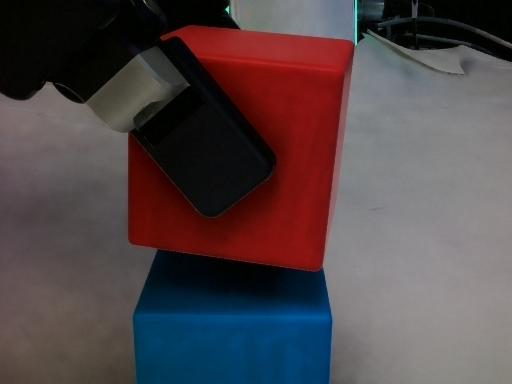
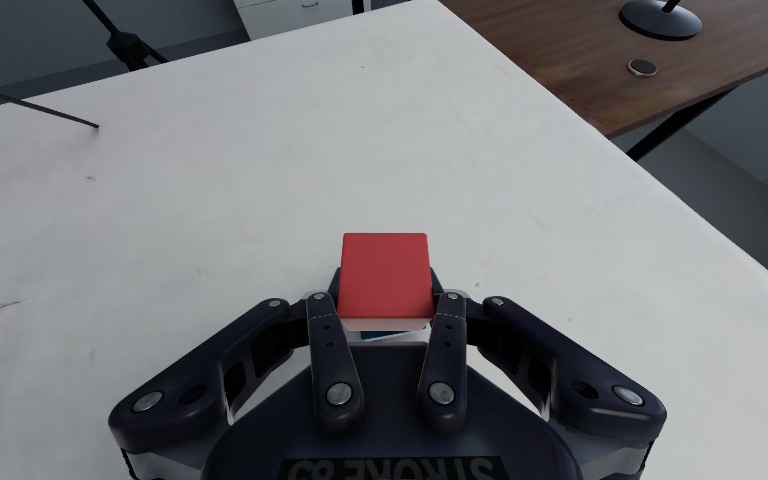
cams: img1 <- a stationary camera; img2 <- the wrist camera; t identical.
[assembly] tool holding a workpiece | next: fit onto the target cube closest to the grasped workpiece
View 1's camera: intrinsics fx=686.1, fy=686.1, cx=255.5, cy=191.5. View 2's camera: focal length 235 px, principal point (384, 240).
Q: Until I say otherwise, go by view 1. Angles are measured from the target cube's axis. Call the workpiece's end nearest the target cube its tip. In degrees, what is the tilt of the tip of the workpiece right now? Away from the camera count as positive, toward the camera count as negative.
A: +2°
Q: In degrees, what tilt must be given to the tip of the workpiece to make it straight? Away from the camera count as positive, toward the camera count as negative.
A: -2°
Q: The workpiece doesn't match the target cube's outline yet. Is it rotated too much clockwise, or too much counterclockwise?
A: It's rotated too much clockwise.
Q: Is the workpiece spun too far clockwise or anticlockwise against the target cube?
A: clockwise
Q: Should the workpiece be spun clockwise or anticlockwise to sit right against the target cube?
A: anticlockwise
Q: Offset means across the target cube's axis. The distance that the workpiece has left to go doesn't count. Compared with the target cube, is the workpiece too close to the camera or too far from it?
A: Too far
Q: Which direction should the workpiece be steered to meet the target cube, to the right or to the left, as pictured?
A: It should be steered to the left.
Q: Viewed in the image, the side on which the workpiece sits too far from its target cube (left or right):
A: Right
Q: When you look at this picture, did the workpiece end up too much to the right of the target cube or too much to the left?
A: right
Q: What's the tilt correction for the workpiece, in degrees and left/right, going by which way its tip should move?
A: 4° right
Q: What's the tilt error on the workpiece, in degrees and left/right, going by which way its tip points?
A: 4° left
